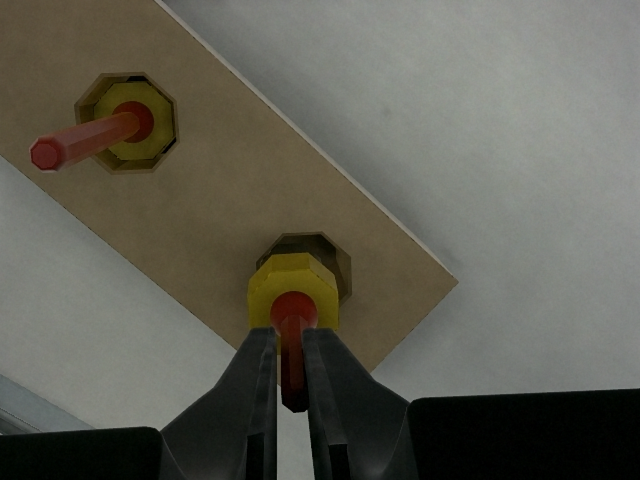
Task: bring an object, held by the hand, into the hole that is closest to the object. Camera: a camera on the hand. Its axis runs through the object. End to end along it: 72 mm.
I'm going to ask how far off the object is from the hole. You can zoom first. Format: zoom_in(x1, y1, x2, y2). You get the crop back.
zoom_in(190, 180, 430, 420)
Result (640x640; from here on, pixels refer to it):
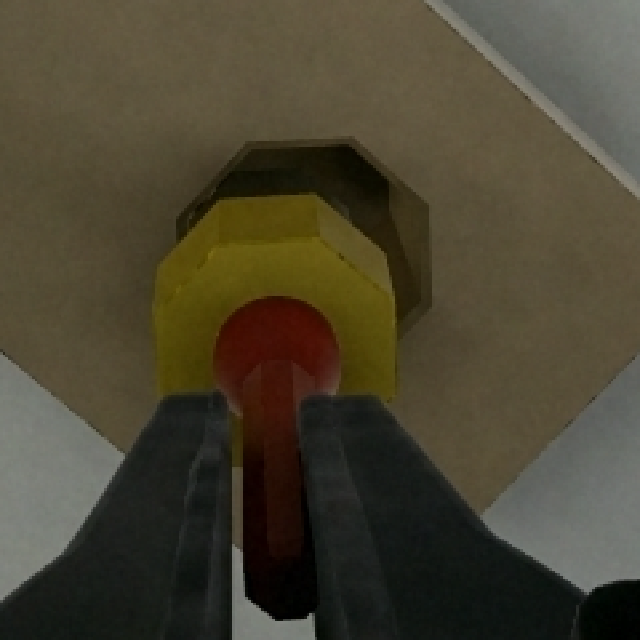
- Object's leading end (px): (271, 244)
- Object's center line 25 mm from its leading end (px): (275, 334)
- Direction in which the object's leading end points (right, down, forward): [-0.05, -0.28, 0.96]
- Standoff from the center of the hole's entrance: 2 mm
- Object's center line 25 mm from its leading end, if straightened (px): (279, 318)
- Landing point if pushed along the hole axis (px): (270, 238)

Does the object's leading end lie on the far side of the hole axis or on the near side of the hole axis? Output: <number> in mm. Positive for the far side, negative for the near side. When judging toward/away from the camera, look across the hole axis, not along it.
-3

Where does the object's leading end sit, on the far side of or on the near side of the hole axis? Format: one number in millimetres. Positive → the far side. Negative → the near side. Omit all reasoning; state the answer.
-3

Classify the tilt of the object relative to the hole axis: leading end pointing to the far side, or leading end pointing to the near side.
Near side

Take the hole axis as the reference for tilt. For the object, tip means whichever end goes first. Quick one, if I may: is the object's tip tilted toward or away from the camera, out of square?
Toward

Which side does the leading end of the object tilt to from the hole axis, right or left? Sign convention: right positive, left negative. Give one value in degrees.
1

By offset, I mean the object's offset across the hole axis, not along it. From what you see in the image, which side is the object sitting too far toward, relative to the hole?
The left
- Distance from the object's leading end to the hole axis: 4 mm
